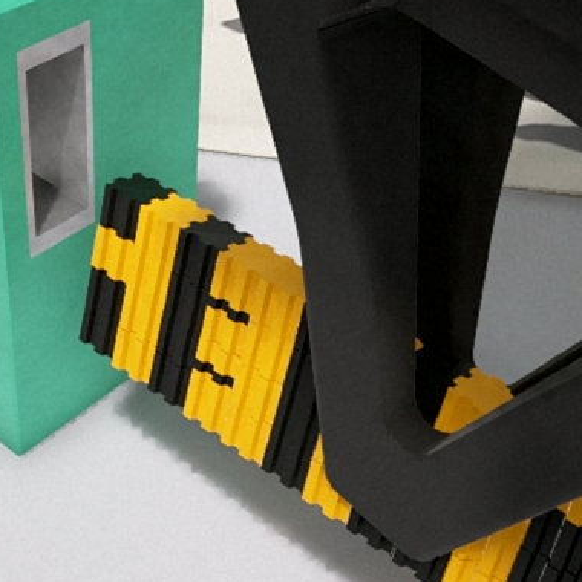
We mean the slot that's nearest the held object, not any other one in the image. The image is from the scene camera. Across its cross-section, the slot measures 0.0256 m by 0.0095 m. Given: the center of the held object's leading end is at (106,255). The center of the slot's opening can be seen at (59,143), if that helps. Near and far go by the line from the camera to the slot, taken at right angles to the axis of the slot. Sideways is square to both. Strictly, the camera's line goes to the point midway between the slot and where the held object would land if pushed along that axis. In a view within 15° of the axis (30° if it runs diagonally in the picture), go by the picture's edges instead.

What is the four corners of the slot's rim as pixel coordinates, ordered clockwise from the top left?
(25,69), (84,43), (88,207), (35,238)
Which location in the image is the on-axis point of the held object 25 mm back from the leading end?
(250,348)
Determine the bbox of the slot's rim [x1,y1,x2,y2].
[25, 43, 88, 238]
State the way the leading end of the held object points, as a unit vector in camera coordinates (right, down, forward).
[-0.76, -0.42, 0.50]
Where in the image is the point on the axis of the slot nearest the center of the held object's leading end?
(110,174)
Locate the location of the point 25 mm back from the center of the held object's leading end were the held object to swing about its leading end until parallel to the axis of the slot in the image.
(251,350)
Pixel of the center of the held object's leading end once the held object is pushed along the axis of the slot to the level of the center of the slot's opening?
(57,223)
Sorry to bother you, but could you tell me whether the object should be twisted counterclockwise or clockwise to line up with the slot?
Counterclockwise
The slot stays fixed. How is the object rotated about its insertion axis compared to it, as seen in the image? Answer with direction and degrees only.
clockwise 14 degrees
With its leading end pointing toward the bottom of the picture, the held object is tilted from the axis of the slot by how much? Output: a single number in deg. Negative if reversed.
0
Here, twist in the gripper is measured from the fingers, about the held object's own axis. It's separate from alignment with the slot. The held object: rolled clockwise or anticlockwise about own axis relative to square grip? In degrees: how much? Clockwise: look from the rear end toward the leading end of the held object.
clockwise, 6°
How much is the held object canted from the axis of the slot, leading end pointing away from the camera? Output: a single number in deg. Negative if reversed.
1
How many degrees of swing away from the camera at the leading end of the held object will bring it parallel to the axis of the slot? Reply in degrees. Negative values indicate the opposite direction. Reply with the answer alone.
-1
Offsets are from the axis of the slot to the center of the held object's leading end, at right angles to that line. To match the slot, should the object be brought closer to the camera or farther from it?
Closer
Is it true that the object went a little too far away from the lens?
Yes
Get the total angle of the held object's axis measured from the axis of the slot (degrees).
1°
